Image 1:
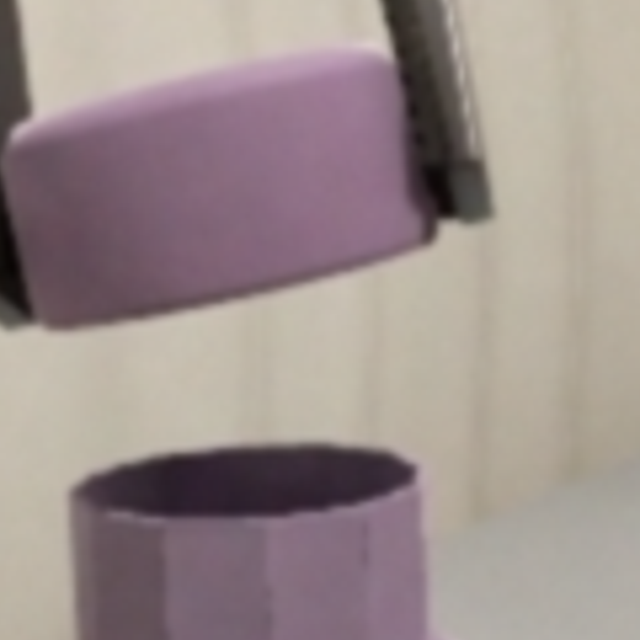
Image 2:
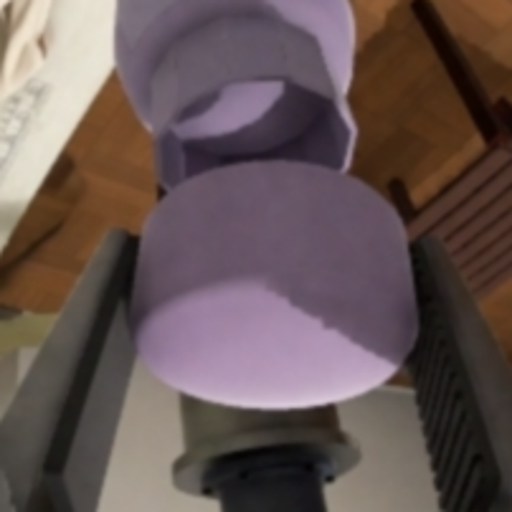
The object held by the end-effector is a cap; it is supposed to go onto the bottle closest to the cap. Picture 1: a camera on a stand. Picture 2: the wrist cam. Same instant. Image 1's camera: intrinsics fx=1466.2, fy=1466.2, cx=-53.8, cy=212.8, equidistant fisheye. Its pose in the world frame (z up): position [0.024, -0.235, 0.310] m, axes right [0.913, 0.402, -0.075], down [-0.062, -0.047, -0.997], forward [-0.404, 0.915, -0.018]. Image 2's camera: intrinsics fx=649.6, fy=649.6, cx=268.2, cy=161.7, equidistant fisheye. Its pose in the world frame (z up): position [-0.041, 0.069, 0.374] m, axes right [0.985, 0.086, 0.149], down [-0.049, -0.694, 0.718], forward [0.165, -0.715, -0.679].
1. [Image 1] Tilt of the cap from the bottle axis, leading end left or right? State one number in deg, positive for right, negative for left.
9

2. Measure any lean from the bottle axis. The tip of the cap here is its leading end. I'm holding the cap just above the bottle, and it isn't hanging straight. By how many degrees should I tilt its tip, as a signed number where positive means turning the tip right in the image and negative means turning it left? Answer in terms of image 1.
-9°
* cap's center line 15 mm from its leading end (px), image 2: [273, 308]
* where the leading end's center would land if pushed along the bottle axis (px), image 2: [256, 156]
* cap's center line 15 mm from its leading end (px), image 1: [214, 174]
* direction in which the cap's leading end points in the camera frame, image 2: [0.01, -0.73, 0.68]
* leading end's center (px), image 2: [273, 247]

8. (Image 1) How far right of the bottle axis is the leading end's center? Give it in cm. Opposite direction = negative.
0.0
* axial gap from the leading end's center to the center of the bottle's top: 2.7 cm
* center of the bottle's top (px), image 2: [255, 155]
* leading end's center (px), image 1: [239, 283]
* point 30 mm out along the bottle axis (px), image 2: [275, 258]
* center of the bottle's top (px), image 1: [250, 479]
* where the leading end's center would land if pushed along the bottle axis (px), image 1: [250, 480]

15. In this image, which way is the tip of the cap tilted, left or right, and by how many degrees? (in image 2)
Right, 9 degrees

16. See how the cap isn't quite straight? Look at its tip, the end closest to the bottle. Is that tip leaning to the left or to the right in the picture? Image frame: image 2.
Right
